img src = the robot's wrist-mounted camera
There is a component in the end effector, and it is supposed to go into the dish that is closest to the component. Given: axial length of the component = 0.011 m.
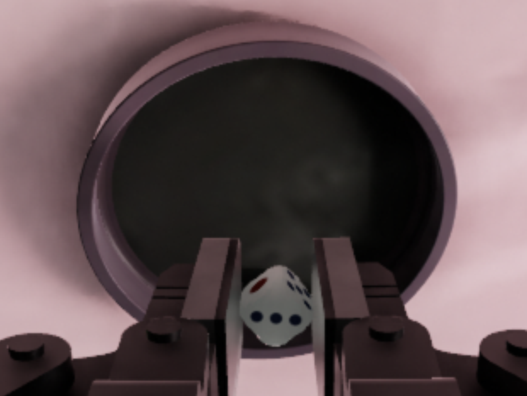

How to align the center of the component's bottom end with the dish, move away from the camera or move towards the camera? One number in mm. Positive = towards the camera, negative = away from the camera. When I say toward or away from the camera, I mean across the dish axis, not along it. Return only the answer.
0.8

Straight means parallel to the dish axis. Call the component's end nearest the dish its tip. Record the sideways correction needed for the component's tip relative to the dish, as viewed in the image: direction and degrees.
Left, 4°

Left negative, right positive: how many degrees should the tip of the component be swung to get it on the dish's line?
-4°

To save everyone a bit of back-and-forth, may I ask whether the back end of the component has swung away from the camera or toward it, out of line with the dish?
Toward

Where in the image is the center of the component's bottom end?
(277, 293)

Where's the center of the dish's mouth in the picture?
(269, 220)

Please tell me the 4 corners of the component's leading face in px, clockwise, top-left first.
(238, 289), (281, 258), (316, 298), (273, 328)

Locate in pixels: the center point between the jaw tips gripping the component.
(276, 301)

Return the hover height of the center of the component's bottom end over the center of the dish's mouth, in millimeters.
23.8 mm

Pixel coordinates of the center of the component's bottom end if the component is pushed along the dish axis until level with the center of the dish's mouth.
(268, 223)
